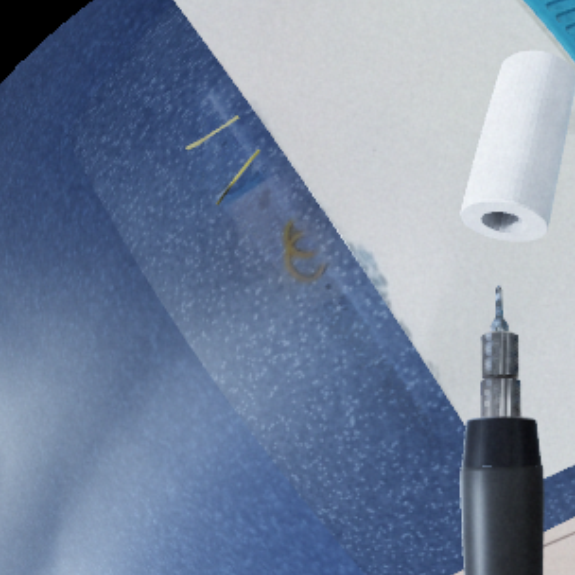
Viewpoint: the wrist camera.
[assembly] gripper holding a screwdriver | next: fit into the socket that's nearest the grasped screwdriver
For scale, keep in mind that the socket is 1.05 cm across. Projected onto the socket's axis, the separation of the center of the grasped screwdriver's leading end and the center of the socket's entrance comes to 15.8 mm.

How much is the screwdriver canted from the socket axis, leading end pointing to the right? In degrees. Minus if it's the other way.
-11
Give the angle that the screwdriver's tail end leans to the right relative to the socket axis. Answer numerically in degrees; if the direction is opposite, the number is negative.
11
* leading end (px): (498, 285)
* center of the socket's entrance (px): (503, 222)
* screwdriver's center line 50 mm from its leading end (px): (502, 510)
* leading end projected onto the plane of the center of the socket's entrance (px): (511, 224)
